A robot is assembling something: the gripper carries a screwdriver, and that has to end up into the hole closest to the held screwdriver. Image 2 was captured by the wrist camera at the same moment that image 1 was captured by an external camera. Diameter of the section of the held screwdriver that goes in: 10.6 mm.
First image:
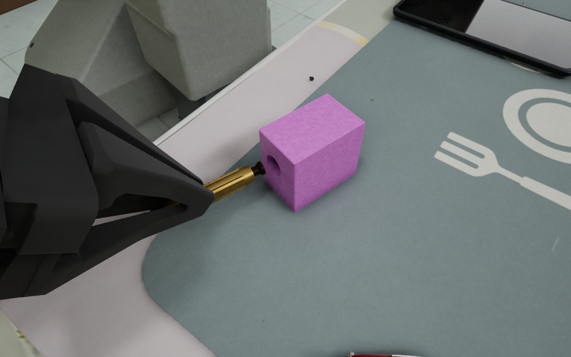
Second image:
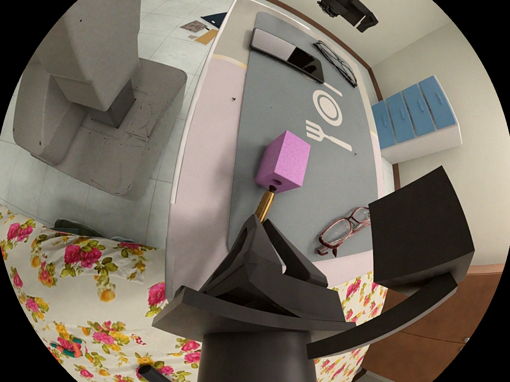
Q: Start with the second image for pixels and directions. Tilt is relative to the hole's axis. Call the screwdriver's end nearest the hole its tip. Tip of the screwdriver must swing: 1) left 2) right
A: 1
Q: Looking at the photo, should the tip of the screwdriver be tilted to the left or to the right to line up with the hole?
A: To the left.
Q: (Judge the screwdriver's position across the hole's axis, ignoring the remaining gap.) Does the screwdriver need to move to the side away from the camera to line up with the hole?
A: Yes
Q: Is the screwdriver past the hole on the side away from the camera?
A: No
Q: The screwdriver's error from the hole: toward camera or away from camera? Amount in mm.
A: Toward camera, 1.9 mm.
